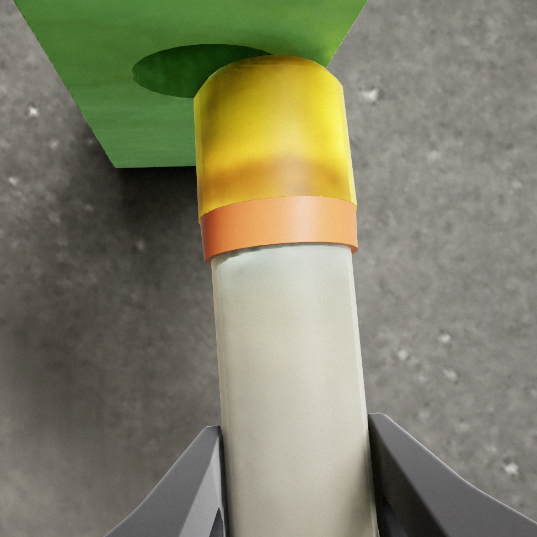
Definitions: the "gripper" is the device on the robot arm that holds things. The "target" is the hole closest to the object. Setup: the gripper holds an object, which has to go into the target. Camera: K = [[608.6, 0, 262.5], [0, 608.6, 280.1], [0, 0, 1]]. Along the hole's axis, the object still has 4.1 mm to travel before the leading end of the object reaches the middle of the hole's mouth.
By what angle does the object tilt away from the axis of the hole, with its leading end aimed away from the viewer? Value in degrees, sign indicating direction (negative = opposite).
6
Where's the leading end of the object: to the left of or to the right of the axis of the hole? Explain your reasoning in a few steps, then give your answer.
Leading end at [267, 85], hole at [209, 74]
Gap along the axis ≈ 4.1 mm
Pushed straight in, it lands at [265, 64]
Its miss has a component of 56.8 px to the right
Scale that way ≈ 5.18 px/mm
Offset = 56.8 / 5.18 = 11.0 mm
So: Right
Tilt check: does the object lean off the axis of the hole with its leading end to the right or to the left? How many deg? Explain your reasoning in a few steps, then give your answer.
Leading end at [267, 85]
50 mm back along its center line: [288, 350]
If it were straight, that would be at [281, 349]
The difference has a component of 5.6 px to the right
At about 5.42 px/mm, that's 5.6 / 5.42 = 1.0 mm
Its rear end leans asin(1.0 / 50) = 1° that way, so its leading end points to the left
So: 1° left
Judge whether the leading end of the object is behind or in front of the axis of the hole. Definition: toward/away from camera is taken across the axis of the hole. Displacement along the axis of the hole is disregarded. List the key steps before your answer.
Leading end at [267, 85], hole at [209, 74]
Gap along the axis ≈ 4.1 mm
Pushed straight in, it lands at [265, 64]
Its miss has a component of 8.0 px toward the viewer
Scale that way ≈ 1.85 px/mm
Offset = 8.0 / 1.85 = 4.3 mm
So: In front
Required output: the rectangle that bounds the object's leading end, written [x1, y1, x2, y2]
[198, 51, 335, 113]
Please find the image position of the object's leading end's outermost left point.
[198, 90]
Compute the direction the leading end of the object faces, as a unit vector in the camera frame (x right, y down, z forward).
[-0.08, -0.99, 0.12]
